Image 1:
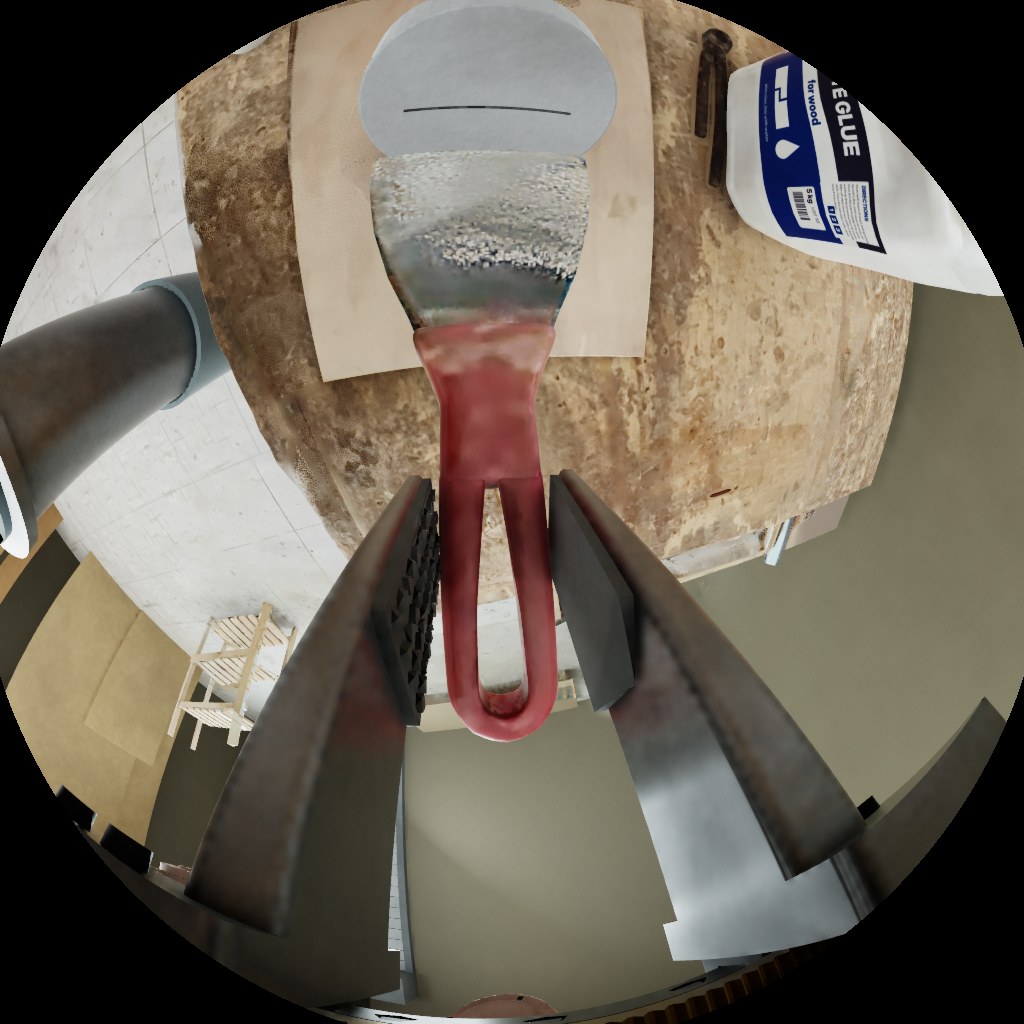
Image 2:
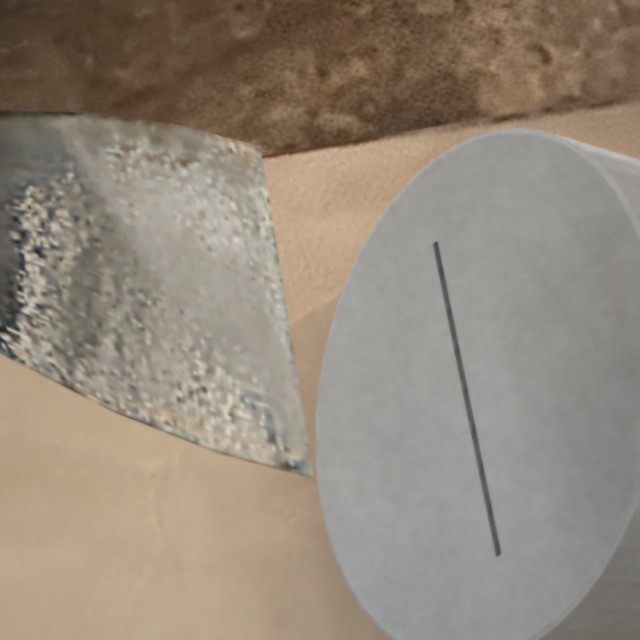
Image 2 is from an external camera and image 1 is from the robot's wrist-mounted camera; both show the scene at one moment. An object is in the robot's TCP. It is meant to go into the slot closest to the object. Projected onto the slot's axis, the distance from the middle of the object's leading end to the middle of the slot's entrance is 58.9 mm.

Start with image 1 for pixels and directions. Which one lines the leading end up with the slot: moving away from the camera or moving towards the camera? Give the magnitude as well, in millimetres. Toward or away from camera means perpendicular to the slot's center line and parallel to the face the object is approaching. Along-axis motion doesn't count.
away, 14 mm

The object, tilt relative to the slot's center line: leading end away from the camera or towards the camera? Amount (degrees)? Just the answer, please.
away, 4°

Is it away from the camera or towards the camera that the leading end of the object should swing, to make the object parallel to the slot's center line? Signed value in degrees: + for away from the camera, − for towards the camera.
-4

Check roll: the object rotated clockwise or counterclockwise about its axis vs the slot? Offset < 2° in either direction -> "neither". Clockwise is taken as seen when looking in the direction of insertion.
neither
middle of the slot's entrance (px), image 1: (488, 107)
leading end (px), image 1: (479, 150)
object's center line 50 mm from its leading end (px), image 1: (481, 233)
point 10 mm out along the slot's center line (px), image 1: (488, 116)
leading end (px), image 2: (284, 302)
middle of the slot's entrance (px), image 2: (465, 391)
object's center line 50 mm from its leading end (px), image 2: (78, 248)
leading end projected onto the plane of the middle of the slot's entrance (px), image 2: (497, 345)
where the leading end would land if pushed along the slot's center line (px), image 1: (479, 86)
